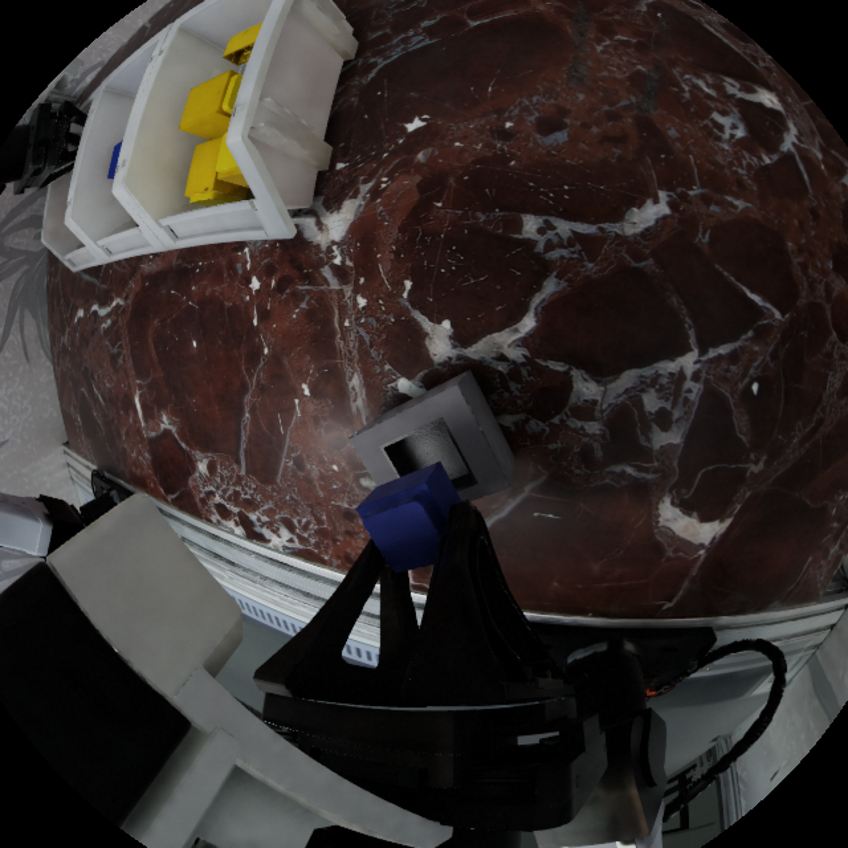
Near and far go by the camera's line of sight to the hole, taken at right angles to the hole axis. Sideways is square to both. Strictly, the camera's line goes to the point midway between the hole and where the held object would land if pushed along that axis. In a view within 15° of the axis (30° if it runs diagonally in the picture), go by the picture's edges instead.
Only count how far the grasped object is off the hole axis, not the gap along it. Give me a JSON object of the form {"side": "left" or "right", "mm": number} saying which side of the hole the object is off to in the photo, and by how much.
{"side": "right", "mm": 8.4}
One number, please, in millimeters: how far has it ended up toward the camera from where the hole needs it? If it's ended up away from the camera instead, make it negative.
-2.5 mm
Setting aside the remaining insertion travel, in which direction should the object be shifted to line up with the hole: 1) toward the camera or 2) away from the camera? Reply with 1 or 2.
1
